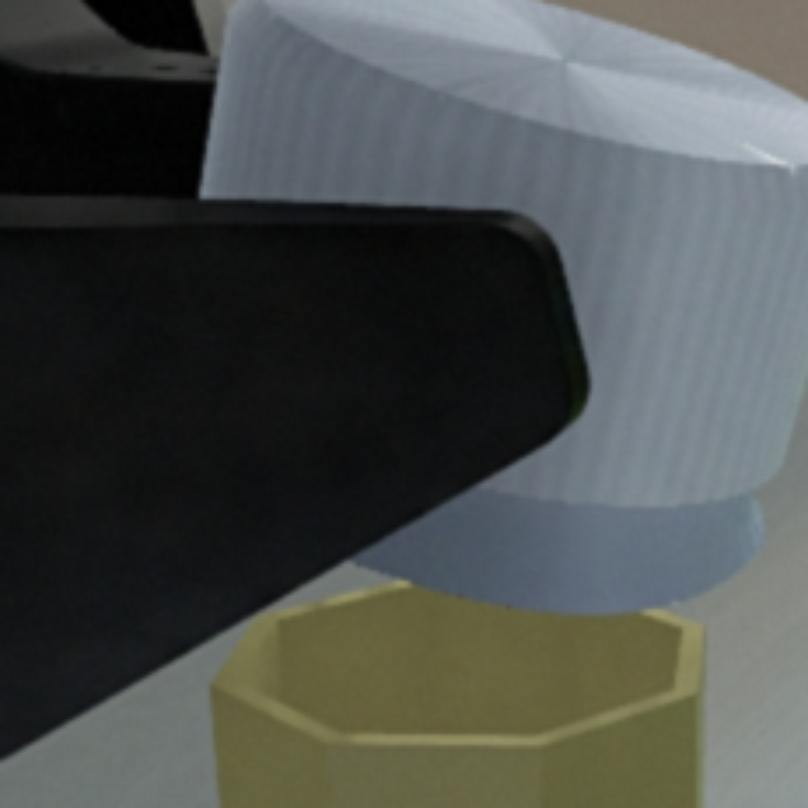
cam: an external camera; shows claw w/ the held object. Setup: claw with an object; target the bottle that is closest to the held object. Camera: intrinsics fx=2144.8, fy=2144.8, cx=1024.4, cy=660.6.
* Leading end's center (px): (475, 472)
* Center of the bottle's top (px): (470, 653)
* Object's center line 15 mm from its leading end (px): (524, 246)
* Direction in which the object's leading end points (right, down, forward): [-0.30, 0.87, 0.38]
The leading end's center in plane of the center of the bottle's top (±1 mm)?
No
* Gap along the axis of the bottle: 11.2 mm
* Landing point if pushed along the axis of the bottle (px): (481, 638)
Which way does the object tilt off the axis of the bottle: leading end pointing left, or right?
Left
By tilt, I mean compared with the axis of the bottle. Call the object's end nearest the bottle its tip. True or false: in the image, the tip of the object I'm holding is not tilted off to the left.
False
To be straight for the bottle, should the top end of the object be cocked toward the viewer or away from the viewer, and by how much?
Away from the viewer, 6°
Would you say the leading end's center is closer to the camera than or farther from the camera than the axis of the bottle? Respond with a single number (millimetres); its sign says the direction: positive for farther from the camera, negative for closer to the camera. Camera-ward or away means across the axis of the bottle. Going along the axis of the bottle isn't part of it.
2.6
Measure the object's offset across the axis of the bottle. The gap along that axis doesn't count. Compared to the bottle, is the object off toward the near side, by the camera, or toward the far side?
Toward the far side, 2.6 mm.
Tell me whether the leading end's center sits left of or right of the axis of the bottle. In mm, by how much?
0.7 mm right
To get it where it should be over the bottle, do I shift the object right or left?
left
